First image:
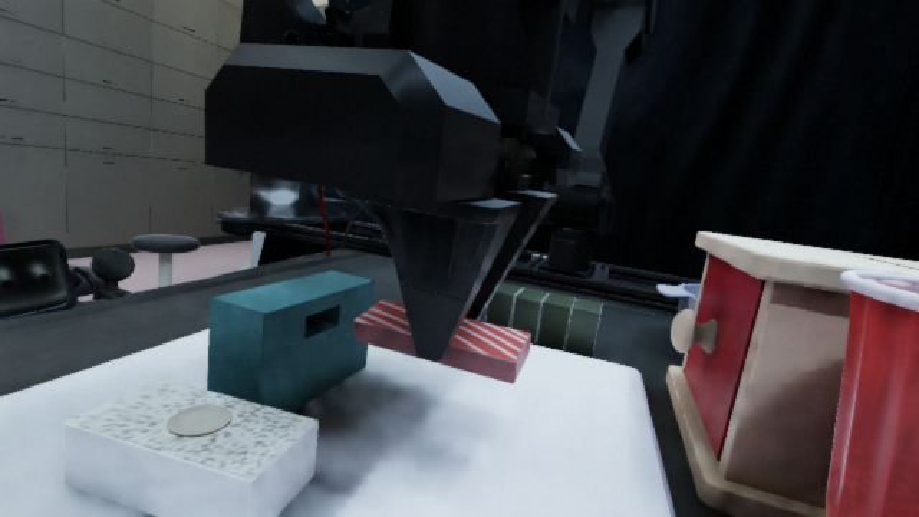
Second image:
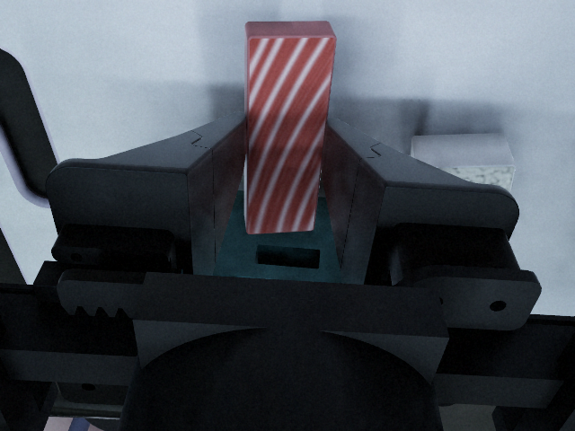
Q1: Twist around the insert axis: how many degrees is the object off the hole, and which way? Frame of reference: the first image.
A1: 13°, counterclockwise

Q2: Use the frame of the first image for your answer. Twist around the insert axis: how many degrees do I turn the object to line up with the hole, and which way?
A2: 13°, clockwise

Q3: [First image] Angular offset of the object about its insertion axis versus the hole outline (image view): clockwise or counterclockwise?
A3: counterclockwise

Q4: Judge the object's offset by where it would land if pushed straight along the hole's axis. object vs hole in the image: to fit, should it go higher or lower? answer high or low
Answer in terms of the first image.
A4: low

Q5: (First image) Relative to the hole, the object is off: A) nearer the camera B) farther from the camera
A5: B

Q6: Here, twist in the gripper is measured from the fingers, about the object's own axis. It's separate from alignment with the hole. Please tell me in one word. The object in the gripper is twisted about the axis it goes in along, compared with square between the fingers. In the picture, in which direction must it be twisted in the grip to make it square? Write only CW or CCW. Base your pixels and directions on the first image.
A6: CW

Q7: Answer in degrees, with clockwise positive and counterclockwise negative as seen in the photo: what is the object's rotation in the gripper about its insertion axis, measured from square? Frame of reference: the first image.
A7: -9°

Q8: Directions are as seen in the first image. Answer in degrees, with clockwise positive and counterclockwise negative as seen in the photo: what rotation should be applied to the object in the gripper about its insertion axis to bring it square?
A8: +9°
